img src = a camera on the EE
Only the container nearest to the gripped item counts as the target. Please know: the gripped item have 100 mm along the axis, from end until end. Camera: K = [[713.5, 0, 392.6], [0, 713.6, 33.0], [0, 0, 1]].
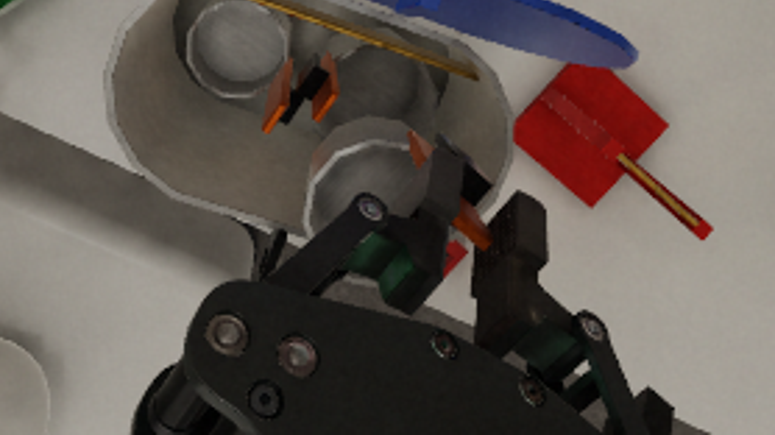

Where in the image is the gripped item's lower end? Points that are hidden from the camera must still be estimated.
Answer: [373, 181]

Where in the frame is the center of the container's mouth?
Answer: [374, 106]

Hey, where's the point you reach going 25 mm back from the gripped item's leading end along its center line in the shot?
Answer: [377, 202]

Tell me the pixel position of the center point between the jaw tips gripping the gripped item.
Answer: [470, 203]

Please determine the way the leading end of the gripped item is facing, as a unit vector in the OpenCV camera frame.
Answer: [-0.08, -0.08, 0.99]

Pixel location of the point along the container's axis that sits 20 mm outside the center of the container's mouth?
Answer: [379, 120]

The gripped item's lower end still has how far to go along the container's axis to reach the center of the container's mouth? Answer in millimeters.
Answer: Hard to tell at this size: probably 55 to 89 mm. A closer look would settle it.

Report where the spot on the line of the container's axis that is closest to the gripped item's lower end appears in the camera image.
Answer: [394, 170]

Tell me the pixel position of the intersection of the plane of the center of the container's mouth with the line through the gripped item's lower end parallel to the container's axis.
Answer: [358, 115]

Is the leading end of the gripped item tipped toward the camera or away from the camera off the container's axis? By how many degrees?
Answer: 7.4° away

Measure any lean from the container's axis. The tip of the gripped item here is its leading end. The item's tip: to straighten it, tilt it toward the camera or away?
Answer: Toward, by 7.4°.

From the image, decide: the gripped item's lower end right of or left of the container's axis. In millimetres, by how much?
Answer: 8.1 mm left

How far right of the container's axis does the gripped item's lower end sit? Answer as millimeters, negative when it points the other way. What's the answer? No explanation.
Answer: -8.1
